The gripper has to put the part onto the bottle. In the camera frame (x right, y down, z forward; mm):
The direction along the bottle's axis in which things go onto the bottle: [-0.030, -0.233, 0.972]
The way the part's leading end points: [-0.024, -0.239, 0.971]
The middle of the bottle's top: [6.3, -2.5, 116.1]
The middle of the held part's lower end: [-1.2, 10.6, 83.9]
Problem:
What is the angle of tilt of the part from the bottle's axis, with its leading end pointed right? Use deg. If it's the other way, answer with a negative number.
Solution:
0
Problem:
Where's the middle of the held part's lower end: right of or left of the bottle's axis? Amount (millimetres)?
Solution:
8.6 mm left
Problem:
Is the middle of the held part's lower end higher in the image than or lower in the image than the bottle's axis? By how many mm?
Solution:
5.3 mm lower
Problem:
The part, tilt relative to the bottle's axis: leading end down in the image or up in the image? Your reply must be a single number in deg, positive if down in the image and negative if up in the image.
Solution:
0
